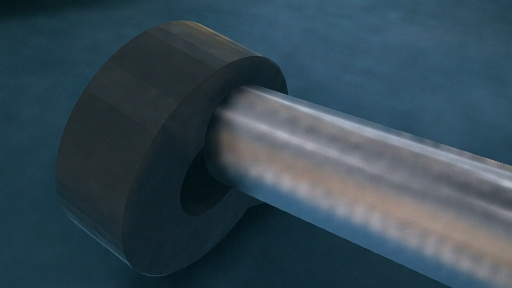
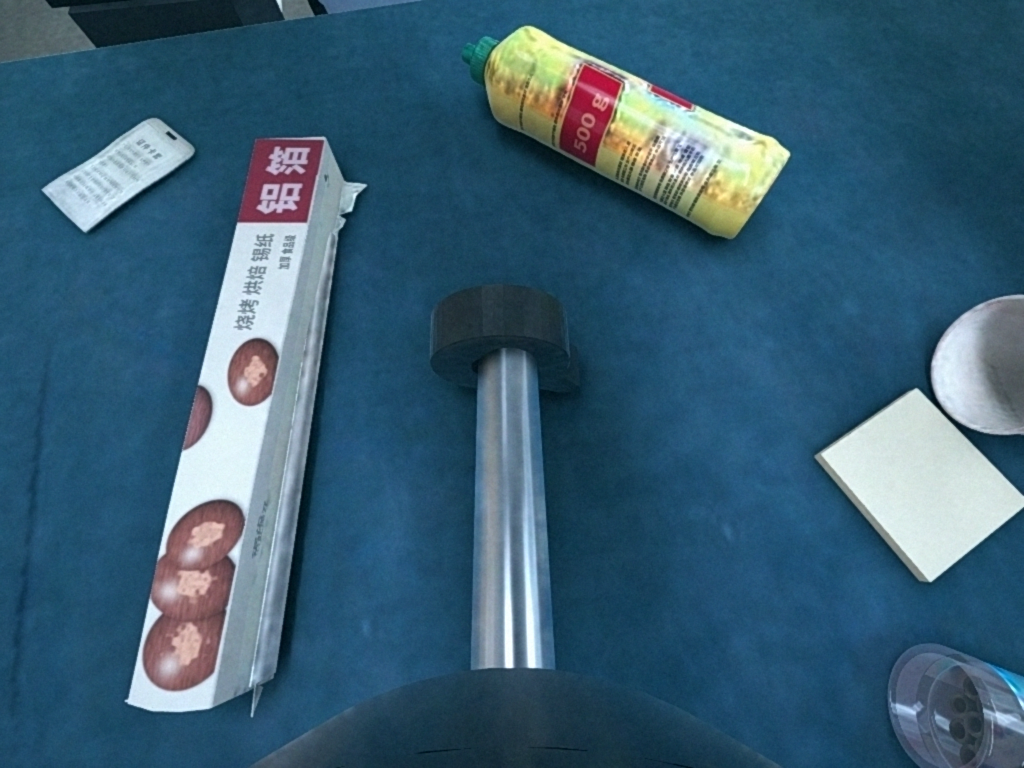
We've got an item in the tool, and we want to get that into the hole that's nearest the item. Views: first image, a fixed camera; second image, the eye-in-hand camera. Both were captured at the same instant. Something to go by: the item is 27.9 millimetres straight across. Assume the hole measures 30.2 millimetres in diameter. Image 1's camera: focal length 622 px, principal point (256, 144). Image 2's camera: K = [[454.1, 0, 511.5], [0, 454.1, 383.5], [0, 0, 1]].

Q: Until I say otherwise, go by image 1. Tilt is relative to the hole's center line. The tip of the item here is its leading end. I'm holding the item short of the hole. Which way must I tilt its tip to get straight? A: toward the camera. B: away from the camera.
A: A

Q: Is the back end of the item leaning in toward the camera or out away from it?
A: toward

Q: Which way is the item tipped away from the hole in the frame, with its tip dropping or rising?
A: dropping

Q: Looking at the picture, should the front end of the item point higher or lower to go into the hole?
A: higher

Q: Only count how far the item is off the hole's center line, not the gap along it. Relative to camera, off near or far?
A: Near

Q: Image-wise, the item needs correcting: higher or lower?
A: Lower
